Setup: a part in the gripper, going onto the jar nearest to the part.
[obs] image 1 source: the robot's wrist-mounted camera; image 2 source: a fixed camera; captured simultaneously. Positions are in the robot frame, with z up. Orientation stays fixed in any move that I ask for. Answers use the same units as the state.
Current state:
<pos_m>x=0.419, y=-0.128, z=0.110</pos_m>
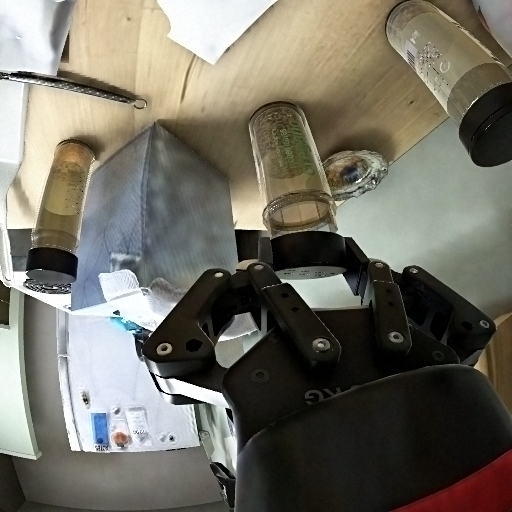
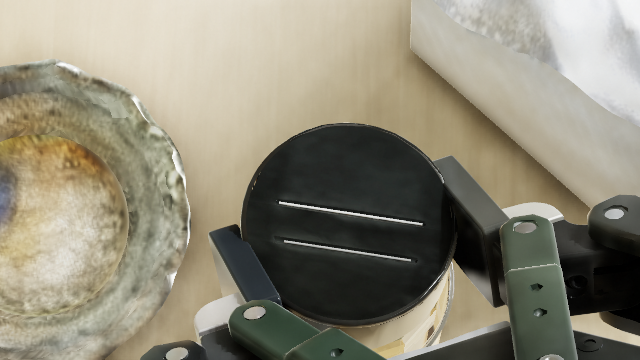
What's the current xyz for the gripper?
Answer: x=0.419, y=-0.128, z=0.110
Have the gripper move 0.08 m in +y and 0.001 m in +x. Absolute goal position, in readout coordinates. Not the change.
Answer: x=0.420, y=-0.048, z=0.110
